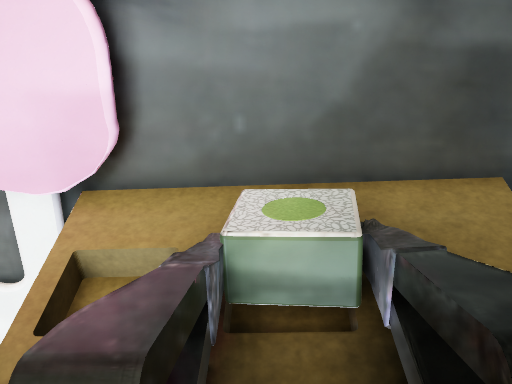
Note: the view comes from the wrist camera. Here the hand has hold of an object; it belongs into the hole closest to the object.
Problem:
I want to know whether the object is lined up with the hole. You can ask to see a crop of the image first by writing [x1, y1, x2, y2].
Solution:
[120, 74, 430, 384]
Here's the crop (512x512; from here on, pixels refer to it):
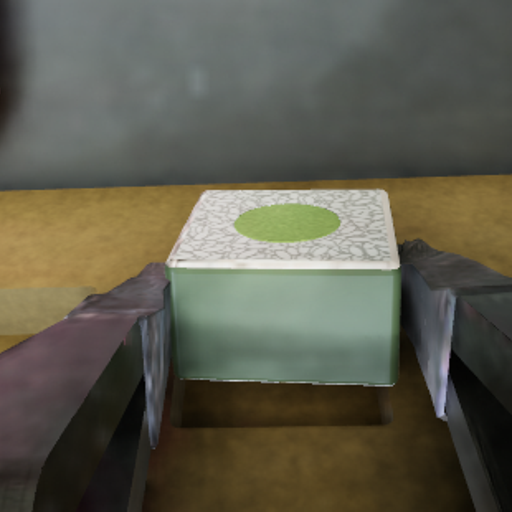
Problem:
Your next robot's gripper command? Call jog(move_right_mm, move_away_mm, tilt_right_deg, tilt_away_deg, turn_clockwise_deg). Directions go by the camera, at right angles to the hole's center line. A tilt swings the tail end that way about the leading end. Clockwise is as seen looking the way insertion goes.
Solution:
jog(-2.4, -0.1, 0, -12, -5)
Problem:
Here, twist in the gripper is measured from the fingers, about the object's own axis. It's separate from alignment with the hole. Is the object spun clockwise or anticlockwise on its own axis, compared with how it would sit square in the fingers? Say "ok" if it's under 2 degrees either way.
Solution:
Clockwise
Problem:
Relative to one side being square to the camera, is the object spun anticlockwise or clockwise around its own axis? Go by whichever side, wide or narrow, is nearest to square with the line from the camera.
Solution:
Clockwise
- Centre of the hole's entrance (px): (278,347)
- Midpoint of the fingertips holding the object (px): (282,263)
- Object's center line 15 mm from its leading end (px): (288,254)
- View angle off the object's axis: 58 degrees
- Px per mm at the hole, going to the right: 5.3
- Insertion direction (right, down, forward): [0.06, 0.82, 0.57]
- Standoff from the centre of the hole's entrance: 5.5 mm
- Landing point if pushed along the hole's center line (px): (290,346)
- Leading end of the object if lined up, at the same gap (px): (277,326)
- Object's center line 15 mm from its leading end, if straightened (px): (288,263)
